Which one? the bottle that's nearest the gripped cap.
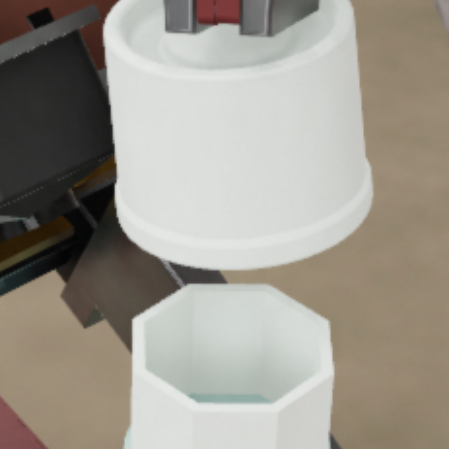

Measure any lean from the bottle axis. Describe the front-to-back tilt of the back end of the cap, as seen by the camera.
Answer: Leaning away from the camera
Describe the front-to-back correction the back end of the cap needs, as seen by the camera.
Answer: Leaning toward the camera
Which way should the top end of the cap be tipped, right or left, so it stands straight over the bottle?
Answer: It should be tipped right.
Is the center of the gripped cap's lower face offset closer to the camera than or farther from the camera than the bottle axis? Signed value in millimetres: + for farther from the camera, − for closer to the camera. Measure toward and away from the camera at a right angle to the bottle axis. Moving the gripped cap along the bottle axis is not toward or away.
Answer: +13
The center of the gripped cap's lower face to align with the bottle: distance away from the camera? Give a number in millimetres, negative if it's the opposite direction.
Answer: -13
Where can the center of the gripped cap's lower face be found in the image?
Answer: (245, 209)
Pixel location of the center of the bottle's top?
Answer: (232, 345)
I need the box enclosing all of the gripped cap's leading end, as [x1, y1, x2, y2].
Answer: [118, 146, 373, 278]
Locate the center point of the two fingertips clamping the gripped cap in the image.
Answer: (244, 11)
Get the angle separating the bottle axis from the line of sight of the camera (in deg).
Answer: 50
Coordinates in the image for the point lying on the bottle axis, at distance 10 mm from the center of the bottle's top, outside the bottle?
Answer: (234, 281)
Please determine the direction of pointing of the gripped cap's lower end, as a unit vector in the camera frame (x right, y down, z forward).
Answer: [0.04, 0.80, 0.60]
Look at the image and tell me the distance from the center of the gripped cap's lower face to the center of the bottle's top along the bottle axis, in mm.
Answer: 11
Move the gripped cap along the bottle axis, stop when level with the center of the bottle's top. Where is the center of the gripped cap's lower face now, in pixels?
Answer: (242, 278)
